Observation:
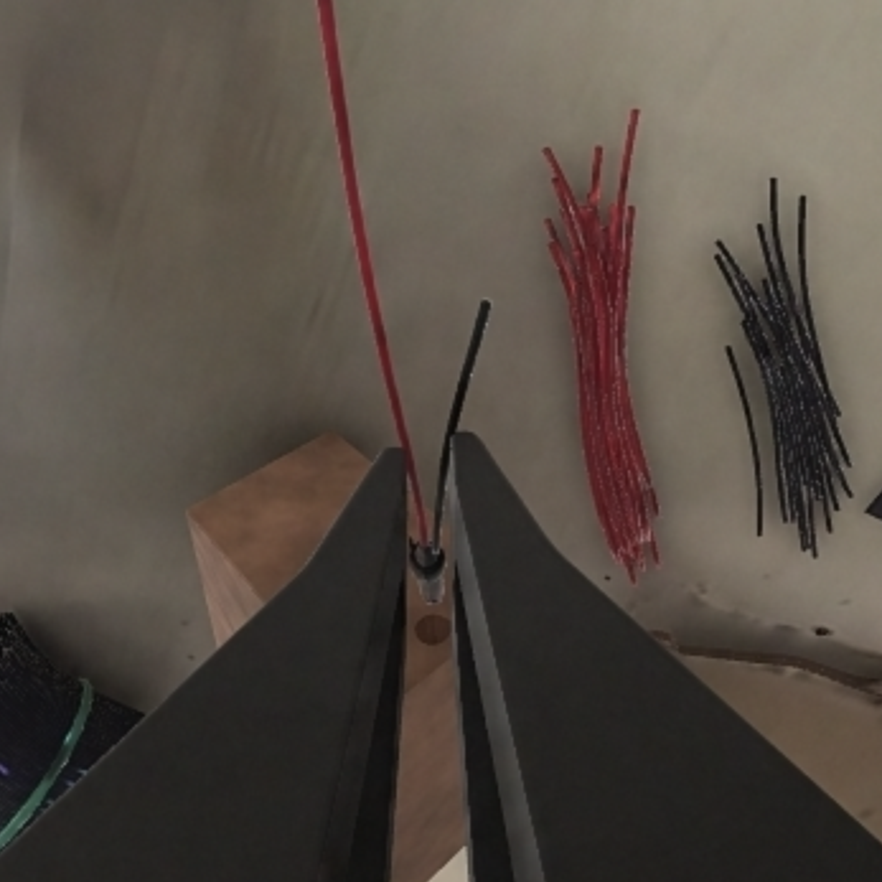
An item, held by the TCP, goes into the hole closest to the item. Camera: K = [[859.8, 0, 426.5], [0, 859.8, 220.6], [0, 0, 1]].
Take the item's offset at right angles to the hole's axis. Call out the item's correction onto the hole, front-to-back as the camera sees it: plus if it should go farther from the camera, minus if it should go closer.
+9.0 mm
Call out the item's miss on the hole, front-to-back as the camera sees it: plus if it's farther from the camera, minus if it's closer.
-9.0 mm
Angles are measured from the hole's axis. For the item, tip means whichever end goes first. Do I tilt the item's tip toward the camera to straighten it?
Yes.
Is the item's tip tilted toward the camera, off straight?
No.
